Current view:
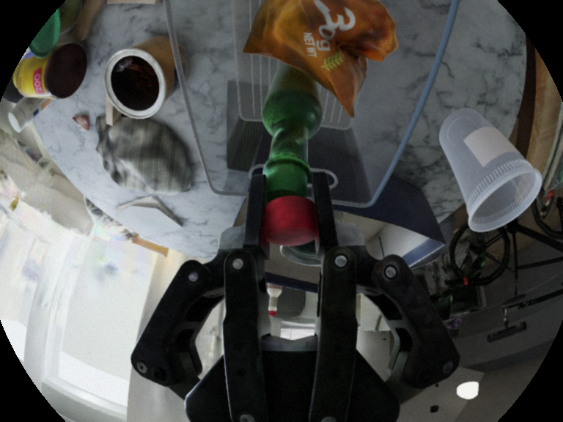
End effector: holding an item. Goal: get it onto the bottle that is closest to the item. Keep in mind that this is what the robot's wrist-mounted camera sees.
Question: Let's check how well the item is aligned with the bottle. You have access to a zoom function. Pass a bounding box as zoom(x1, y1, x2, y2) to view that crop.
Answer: zoom(240, 160, 350, 270)
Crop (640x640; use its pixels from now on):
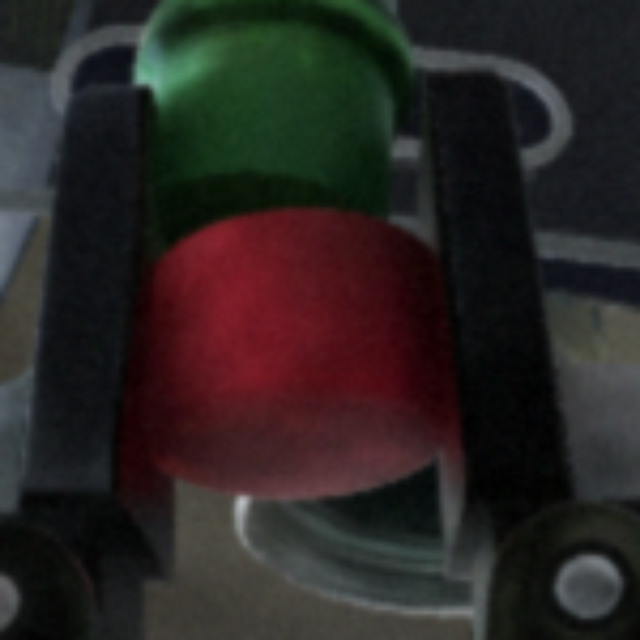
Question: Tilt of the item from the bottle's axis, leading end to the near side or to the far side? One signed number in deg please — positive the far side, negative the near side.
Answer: -4.6
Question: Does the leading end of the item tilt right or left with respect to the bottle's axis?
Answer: Left
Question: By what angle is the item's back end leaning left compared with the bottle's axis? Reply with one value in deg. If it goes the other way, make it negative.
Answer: -5.7
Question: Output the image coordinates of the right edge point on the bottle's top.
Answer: (387, 265)
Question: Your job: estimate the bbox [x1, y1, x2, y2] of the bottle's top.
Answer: [131, 171, 386, 325]
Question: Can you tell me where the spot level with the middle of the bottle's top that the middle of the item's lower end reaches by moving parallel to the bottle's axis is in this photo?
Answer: (297, 256)
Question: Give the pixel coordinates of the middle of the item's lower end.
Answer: (295, 290)
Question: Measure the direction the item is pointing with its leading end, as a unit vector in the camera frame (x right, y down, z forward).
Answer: [-0.01, -0.86, 0.50]
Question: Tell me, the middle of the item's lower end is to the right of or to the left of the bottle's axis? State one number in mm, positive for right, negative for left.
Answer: 3.2
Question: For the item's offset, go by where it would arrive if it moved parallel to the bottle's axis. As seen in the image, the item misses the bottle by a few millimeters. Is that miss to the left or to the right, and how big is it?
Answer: To the right, 3.2 mm
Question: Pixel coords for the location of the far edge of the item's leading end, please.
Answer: (286, 358)
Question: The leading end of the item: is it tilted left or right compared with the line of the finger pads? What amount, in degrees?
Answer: Left, 1.1 degrees
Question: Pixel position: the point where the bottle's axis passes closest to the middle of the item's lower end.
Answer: (255, 288)
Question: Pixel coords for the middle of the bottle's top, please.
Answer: (258, 255)
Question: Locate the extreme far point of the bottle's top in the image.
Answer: (254, 325)
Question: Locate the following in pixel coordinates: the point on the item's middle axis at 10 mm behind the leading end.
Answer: (299, 401)
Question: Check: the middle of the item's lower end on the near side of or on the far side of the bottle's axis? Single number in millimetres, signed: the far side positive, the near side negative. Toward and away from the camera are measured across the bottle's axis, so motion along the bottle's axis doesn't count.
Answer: -0.3
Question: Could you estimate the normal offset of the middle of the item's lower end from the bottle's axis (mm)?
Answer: 3.2 mm
